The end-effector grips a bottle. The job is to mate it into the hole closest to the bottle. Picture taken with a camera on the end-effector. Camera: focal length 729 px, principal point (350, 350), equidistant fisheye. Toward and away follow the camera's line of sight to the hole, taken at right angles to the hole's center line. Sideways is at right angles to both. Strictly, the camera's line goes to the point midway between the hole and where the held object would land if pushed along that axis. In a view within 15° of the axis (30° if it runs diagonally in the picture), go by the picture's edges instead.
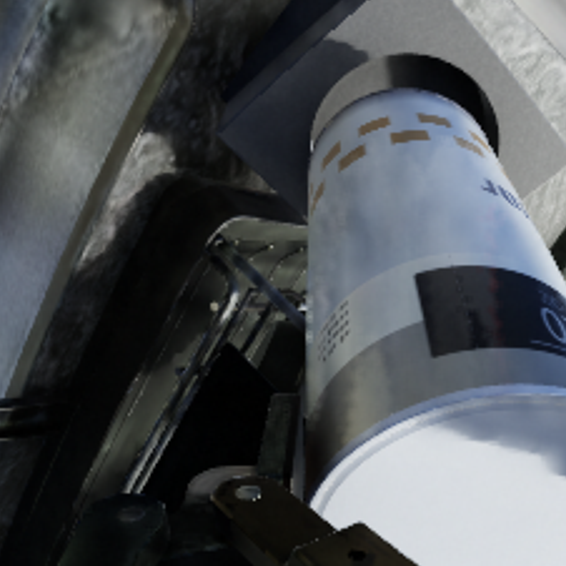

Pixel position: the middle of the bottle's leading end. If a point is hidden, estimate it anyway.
(400, 176)
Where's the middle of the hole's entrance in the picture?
(406, 146)
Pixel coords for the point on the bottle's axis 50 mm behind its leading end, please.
(416, 234)
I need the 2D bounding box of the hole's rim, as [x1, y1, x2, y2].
[310, 53, 499, 232]
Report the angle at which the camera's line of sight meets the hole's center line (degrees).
19°
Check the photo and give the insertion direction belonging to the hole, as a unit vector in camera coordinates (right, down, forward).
[-0.05, -0.56, 0.83]
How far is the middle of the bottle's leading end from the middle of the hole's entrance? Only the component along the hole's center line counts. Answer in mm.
Unclear from this far: probably 10 to 42 mm. A closer look would help.
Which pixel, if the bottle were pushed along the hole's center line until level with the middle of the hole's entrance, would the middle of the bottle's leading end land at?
(396, 162)
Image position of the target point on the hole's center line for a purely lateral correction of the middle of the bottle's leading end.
(411, 159)
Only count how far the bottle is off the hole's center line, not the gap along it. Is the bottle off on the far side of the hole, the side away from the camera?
Yes
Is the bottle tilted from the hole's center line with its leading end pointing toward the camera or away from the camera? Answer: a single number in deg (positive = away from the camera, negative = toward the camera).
-3
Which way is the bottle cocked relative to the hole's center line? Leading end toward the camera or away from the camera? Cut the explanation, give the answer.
toward
